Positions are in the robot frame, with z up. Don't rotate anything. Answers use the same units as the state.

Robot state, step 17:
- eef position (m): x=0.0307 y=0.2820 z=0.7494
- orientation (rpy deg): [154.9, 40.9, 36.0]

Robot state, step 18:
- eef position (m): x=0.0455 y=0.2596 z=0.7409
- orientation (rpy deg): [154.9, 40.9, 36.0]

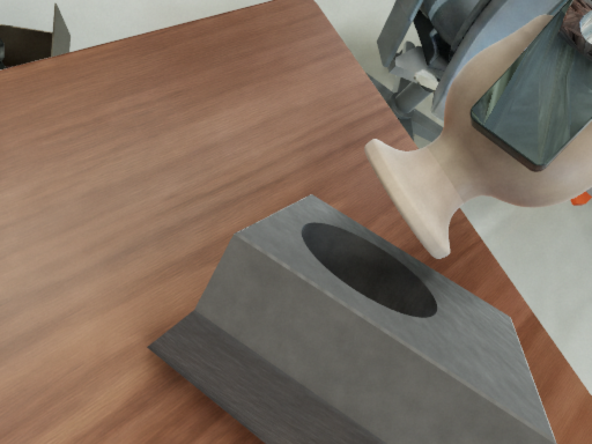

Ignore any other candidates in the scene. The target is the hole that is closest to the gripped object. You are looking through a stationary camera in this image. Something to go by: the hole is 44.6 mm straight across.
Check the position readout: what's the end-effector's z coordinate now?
0.7409 m

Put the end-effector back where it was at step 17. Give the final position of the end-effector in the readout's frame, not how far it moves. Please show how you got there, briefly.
Now at x=0.0455 y=0.2596 z=0.7409
Move by x=-0.0148 y=0.0224 z=0.0085
x: 0.0455 - 0.0148 = 0.0307
y: 0.2596 + 0.0224 = 0.2820
z: 0.7409 + 0.0085 = 0.7494
Final answer: x=0.0307 y=0.2820 z=0.7494

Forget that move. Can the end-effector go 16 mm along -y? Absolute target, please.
x=0.0455 y=0.2436 z=0.7409

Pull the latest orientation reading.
[154.9, 40.9, 36.0]
